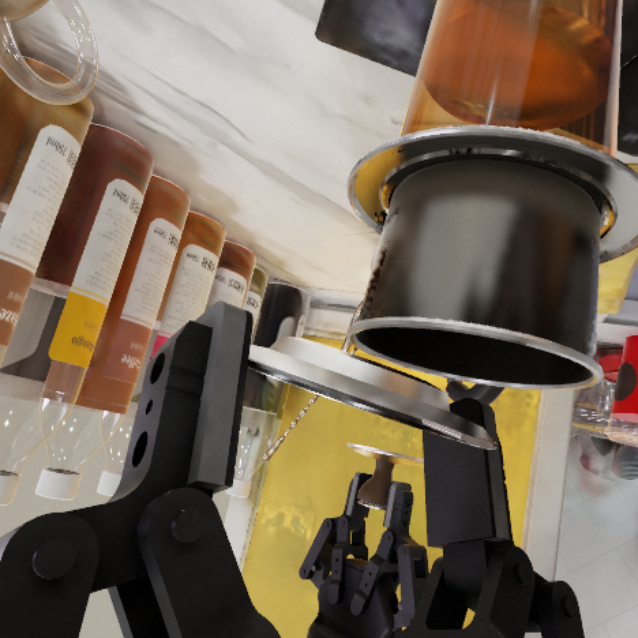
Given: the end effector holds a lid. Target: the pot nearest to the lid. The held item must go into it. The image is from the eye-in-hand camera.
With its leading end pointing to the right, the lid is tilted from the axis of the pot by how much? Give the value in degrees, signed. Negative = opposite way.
8
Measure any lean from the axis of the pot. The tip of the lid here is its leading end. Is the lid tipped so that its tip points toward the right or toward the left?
Its tip points toward the right.
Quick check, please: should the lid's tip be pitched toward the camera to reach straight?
No
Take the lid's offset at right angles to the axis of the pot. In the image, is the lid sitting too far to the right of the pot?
No
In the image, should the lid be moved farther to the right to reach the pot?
Yes
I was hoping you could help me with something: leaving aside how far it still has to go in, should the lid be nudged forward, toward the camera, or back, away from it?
back
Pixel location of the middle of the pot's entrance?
[467, 362]
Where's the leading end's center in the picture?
[365, 360]
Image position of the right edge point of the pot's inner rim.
[587, 385]
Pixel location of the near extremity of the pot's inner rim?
[484, 336]
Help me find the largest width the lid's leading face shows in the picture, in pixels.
177
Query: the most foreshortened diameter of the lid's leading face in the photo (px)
6
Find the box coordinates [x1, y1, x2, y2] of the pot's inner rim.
[353, 328, 593, 389]
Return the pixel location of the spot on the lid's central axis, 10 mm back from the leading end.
[352, 398]
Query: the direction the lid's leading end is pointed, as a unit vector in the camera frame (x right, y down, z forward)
[0.33, -0.94, 0.11]
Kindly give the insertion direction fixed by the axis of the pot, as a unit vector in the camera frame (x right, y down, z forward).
[0.20, -0.95, 0.24]
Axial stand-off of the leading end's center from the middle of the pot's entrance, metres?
0.0101 m
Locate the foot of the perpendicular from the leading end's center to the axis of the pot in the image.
[462, 395]
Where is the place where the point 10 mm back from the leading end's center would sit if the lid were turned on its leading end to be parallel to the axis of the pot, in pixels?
[357, 400]
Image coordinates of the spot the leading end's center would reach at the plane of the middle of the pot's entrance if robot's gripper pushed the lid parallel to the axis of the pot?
[373, 322]
